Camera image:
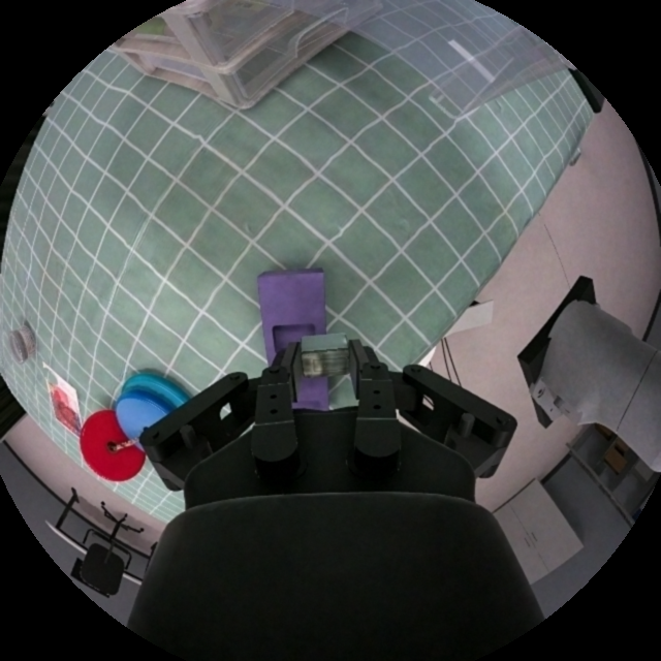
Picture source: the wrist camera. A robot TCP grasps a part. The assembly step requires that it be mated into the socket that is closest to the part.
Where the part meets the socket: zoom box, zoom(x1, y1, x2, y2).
zoom(240, 280, 400, 440)
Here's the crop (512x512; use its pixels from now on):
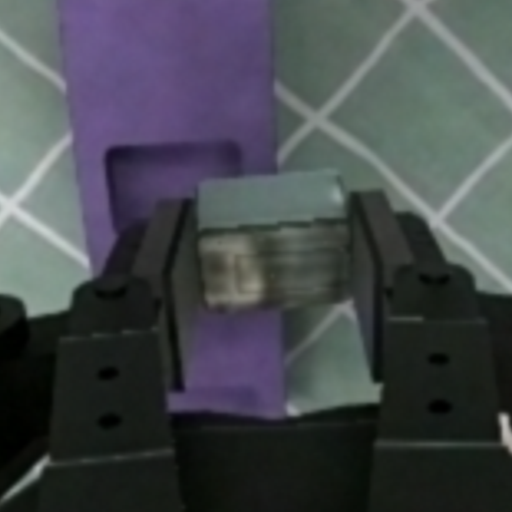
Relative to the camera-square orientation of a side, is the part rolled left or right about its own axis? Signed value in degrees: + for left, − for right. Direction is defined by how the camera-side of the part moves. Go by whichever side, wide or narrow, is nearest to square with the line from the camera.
-1
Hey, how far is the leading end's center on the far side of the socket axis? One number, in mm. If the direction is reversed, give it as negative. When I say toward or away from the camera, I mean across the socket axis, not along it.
-2.7
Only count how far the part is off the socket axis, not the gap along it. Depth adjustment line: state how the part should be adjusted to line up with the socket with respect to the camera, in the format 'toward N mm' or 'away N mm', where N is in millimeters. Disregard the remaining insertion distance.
away 2.7 mm
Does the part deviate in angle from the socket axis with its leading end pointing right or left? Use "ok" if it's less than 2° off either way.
ok
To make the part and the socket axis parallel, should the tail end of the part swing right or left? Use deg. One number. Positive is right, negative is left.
0
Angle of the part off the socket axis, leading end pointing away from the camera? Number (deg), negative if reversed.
-11
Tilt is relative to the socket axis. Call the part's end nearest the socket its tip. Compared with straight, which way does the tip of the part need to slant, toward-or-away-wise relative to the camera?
Away from the camera
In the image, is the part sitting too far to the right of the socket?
Yes
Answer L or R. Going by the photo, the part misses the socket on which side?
R
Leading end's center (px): (270, 215)
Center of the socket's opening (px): (175, 190)
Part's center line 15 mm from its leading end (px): (274, 259)
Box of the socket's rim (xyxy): [102, 139, 245, 238]
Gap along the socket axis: 19.9 mm
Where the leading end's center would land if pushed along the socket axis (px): (265, 179)
